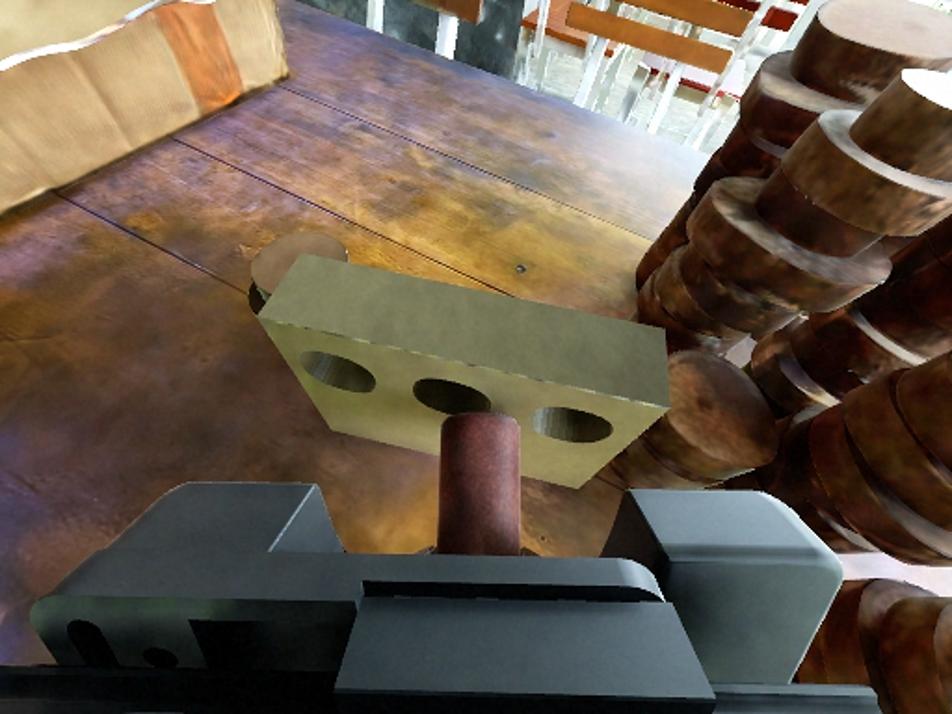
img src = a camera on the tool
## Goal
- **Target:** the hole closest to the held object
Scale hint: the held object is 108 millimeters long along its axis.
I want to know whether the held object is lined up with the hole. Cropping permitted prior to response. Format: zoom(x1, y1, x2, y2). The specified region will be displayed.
zoom(390, 270, 650, 530)
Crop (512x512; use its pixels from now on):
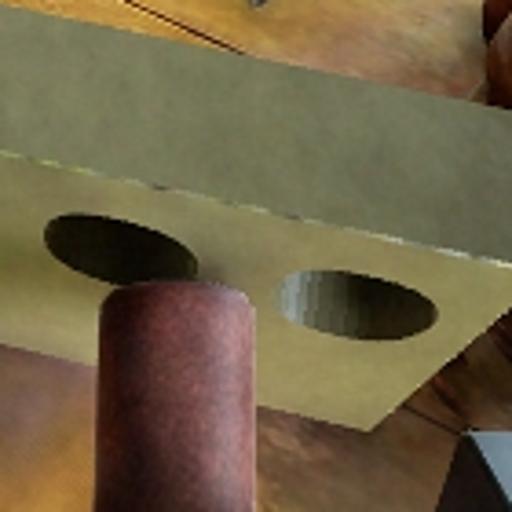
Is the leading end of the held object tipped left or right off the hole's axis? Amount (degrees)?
12.7° left
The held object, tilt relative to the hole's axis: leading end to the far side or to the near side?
Near side
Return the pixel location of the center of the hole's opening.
(120, 255)
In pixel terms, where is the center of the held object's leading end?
(176, 290)
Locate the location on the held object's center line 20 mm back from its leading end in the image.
(175, 387)
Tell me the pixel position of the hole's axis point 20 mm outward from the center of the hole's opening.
(95, 340)
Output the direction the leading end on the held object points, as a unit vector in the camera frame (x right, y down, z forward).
[0.02, -0.93, 0.36]
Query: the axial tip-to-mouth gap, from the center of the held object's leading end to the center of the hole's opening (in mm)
5.5
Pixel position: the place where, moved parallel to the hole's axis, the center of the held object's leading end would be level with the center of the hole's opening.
(181, 267)
